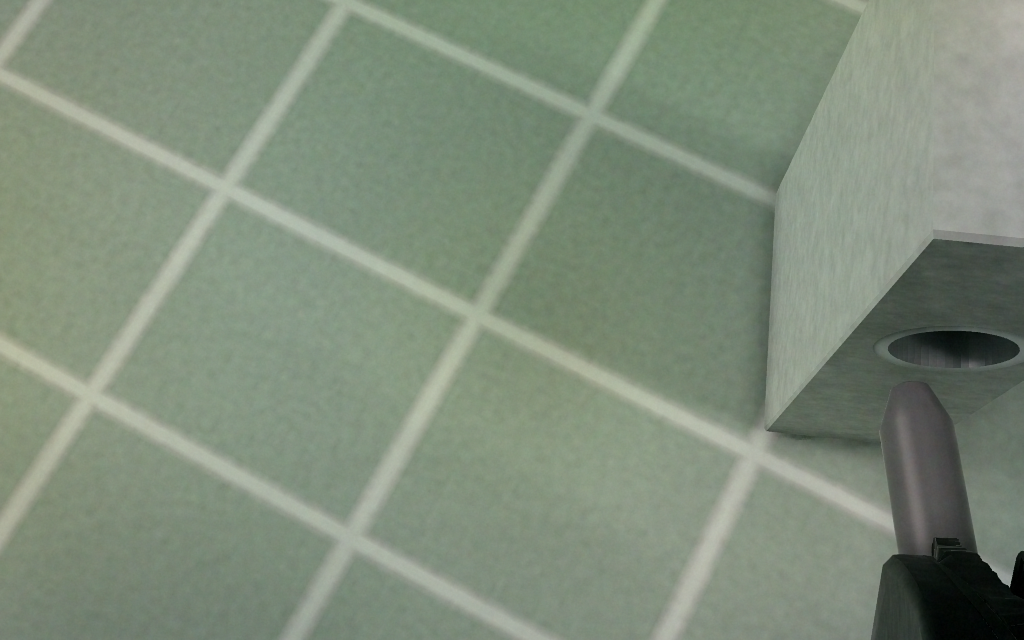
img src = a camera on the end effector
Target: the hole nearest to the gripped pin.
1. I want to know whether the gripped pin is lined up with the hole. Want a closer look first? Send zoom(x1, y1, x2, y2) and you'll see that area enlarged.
zoom(704, 230, 1024, 550)
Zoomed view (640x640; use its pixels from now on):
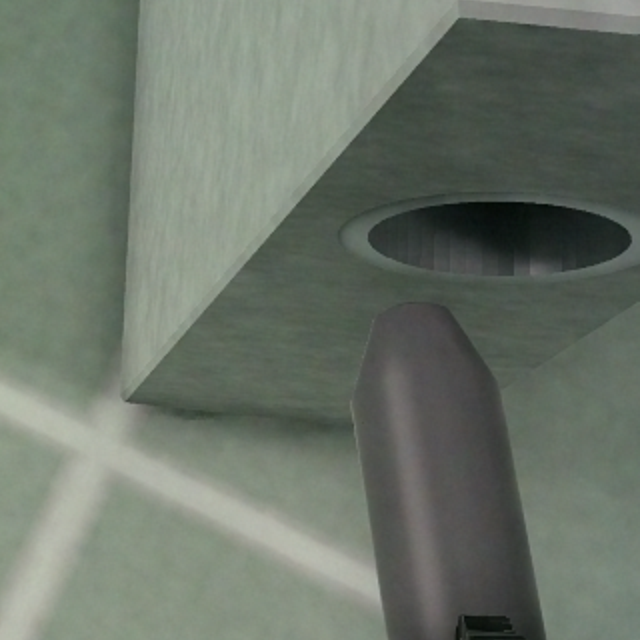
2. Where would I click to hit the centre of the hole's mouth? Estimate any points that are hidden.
(497, 240)
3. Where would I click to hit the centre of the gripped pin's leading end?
(410, 312)
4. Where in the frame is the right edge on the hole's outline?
(631, 242)
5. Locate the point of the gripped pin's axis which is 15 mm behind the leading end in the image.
(454, 570)
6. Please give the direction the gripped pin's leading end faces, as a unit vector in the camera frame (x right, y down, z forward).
[-0.01, -0.90, 0.43]
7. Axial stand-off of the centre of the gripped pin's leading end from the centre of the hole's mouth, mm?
3.7 mm
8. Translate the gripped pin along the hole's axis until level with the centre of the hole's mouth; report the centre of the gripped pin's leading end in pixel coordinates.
(411, 251)
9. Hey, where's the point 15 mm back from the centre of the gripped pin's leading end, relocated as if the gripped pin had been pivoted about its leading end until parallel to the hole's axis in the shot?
(407, 576)
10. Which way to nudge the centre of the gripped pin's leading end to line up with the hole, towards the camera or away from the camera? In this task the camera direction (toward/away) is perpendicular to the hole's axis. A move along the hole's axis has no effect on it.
Towards
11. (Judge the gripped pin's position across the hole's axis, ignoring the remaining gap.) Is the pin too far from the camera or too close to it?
Too far from the camera, by 2.2 mm.
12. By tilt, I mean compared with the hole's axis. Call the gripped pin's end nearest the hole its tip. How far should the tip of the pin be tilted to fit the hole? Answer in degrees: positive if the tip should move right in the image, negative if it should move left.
+9°
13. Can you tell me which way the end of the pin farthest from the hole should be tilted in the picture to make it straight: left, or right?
Left
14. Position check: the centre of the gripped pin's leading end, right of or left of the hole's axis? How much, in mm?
Left, 4.6 mm
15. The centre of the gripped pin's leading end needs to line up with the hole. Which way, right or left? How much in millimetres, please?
Right, 4.6 mm
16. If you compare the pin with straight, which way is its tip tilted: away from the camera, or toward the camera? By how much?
Away from the camera, 5 degrees
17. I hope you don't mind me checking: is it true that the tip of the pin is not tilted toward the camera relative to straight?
Yes
